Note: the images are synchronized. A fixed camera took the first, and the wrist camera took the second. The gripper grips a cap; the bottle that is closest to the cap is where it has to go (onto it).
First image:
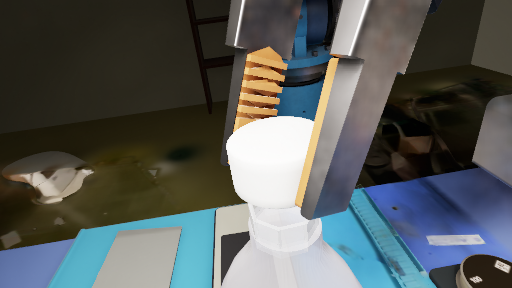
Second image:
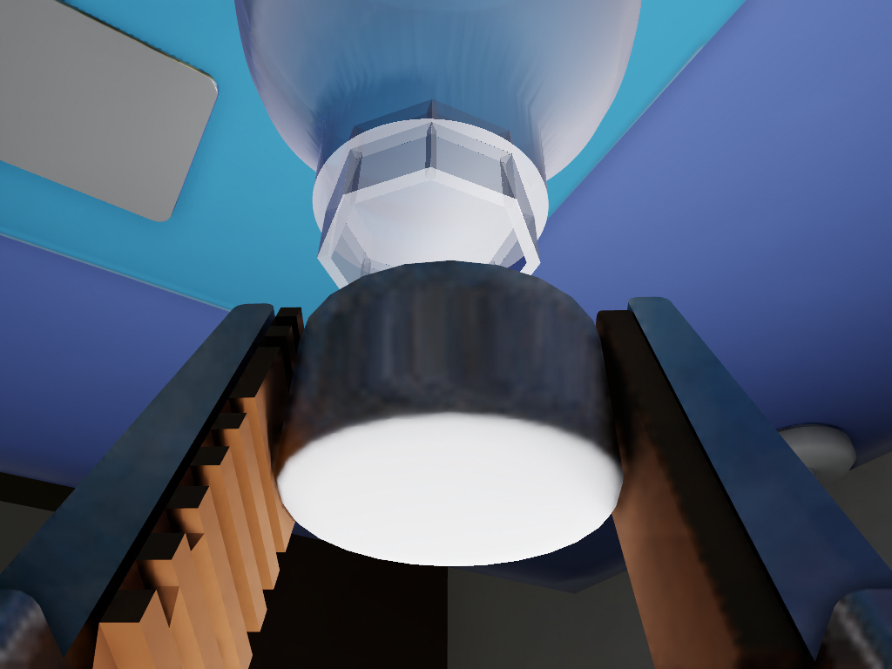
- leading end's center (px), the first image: [280, 179]
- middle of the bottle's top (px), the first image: [282, 204]
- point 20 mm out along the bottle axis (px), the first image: [277, 155]
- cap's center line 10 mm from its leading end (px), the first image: [277, 153]
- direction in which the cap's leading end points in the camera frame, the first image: [0.13, 0.88, 0.46]
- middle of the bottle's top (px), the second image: [429, 261]
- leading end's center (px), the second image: [450, 359]
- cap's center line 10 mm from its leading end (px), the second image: [449, 446]
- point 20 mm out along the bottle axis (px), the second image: [425, 414]
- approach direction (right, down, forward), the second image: [0.00, -0.77, 0.63]
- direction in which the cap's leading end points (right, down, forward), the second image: [0.01, -0.78, 0.63]
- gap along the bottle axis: 12.4 mm
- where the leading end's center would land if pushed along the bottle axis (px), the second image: [450, 271]
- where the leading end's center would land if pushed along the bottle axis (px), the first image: [283, 209]
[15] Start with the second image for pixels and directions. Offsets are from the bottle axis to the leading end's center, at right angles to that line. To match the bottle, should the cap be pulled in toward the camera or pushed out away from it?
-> Pulled in
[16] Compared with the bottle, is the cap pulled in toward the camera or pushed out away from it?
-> Pushed out
